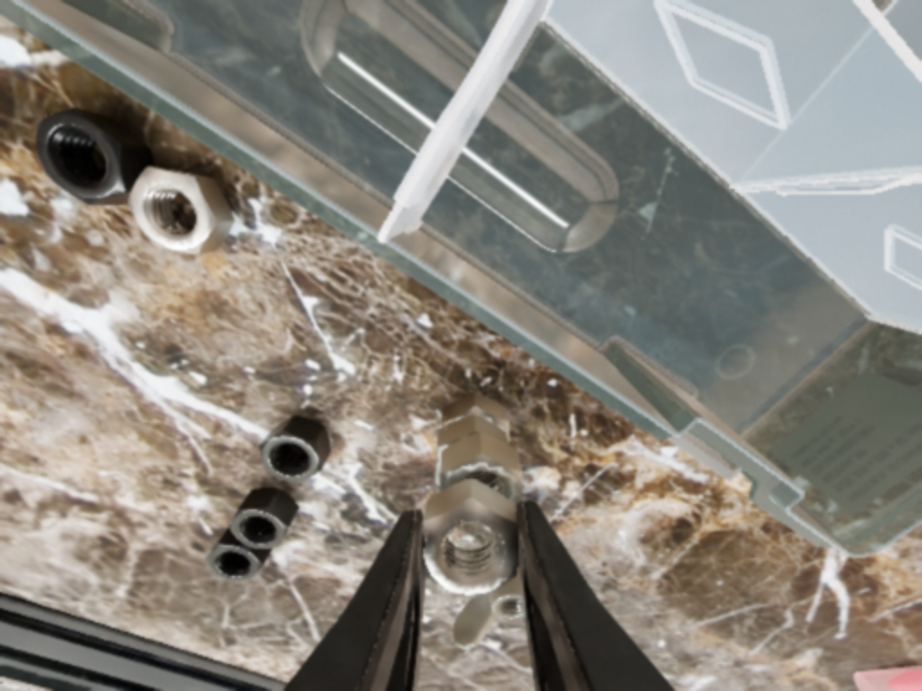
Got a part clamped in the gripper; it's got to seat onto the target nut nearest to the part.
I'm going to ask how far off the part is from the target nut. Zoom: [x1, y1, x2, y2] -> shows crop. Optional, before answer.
[350, 410, 560, 620]
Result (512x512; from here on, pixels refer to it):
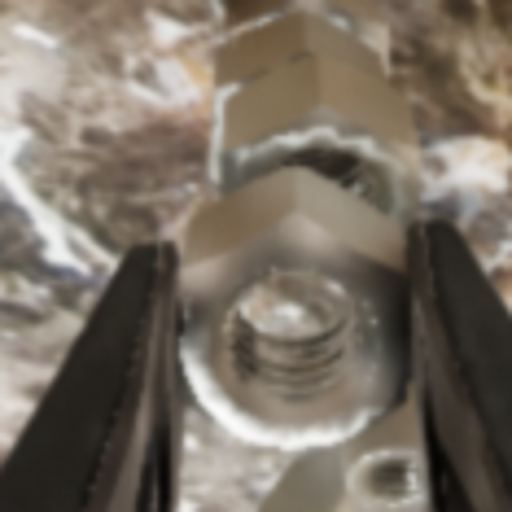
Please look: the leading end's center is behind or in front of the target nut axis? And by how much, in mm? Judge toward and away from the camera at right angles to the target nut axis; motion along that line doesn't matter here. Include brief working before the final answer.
Leading end at (291, 272), target nut at (320, 205)
Gap along the axis ≈ 5.7 mm
Pushed straight on, it lands at (289, 233)
Its miss has a component of 26.5 px away from the viewer
Scale that way ≈ 6.51 px/mm
Offset = 26.5 / 6.51 = 4.1 mm
So: behind, 4.1 mm
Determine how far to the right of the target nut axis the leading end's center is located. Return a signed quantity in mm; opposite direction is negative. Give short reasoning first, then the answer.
Leading end at (291, 272), target nut at (320, 205)
Gap along the axis ≈ 5.7 mm
Pushed straight on, it lands at (289, 233)
Its miss has a component of 32.0 px to the left
Scale that way ≈ 8.38 px/mm
Offset = 32.0 / 8.38 = 3.8 mm
So: -3.8
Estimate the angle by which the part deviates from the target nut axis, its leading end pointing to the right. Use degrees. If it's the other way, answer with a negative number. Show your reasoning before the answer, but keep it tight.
Leading end at (291, 272)
10 mm back along its center line: (293, 330)
If it were straight, that would be at (295, 351)
The difference has a component of 0.3 px to the left
At about 9.71 px/mm, that's 0.3 / 9.71 = 0.0 mm
Its tail end leans asin(0.0 / 10) = 0° that way
So: 0
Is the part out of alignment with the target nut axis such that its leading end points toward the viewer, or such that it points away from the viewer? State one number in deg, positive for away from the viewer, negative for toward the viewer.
+15
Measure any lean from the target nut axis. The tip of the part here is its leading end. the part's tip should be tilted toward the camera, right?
yes
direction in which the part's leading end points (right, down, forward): [0.01, -0.11, 0.99]
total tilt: 15°
